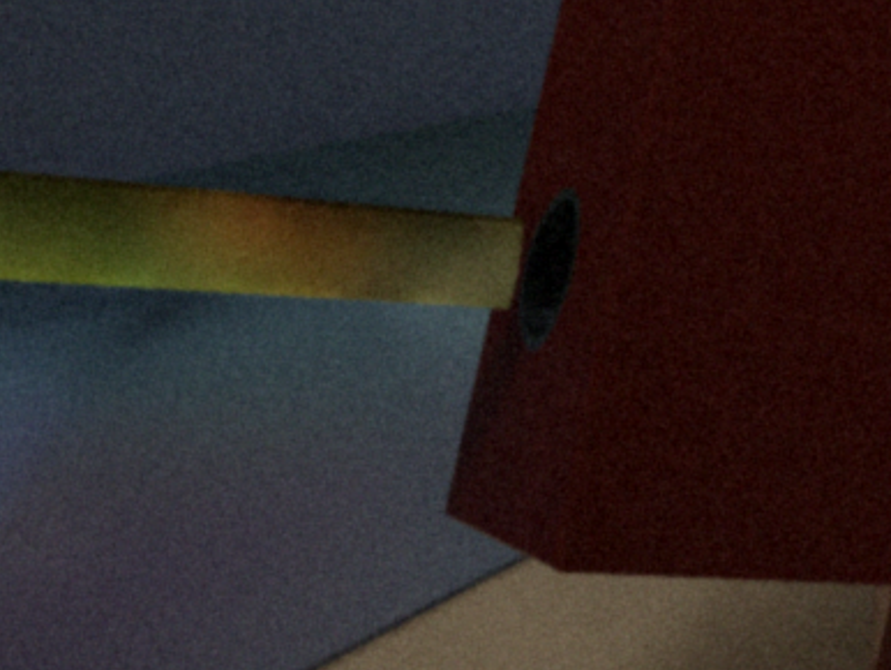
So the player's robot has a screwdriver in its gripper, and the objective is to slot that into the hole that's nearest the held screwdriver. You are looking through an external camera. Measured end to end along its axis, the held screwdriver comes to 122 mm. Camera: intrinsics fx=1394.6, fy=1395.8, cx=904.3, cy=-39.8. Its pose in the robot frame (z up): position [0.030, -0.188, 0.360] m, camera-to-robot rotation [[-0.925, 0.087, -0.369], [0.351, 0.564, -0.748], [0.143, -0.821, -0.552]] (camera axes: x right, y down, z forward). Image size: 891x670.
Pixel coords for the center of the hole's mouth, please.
(548, 267)
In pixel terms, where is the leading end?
(518, 263)
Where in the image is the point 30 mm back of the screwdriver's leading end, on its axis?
(45, 223)
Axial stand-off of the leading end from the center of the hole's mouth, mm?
2.1 mm
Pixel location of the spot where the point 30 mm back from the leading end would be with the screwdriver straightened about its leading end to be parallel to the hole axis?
(60, 182)
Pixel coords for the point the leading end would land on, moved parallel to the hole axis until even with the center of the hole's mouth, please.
(545, 268)
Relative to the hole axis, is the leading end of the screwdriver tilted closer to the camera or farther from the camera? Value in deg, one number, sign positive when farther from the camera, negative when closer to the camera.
-3
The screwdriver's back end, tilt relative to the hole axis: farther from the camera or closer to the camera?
farther
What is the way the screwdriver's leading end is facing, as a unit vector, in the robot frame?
[-0.93, -0.02, -0.35]
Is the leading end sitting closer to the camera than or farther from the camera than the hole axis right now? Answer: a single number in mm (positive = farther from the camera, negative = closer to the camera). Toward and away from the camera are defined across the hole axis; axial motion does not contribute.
0.5
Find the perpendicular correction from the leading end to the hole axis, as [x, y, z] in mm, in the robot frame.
[-0.2, 0.3, 0.3]
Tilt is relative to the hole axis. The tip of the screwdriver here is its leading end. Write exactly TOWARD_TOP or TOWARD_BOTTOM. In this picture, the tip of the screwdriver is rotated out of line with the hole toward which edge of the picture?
TOWARD_TOP
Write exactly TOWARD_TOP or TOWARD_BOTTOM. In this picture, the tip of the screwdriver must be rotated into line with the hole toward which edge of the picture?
TOWARD_BOTTOM
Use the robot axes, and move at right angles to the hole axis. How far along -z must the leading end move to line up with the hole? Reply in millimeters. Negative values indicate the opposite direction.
-0.3
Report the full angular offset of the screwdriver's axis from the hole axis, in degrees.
6°
